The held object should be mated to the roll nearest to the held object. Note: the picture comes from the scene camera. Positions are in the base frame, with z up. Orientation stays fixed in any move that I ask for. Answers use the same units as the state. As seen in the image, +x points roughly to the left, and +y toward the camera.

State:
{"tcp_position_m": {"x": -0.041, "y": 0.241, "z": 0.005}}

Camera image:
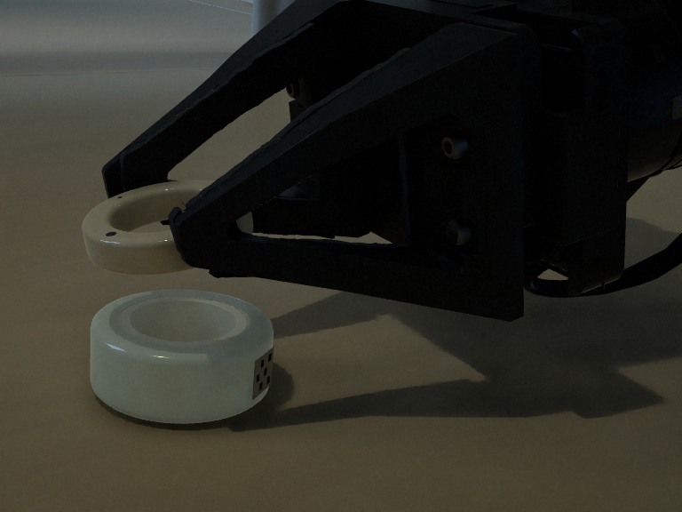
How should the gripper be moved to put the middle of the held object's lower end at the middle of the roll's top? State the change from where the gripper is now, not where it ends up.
{"x": -0.003, "y": -0.002, "z": -0.021}
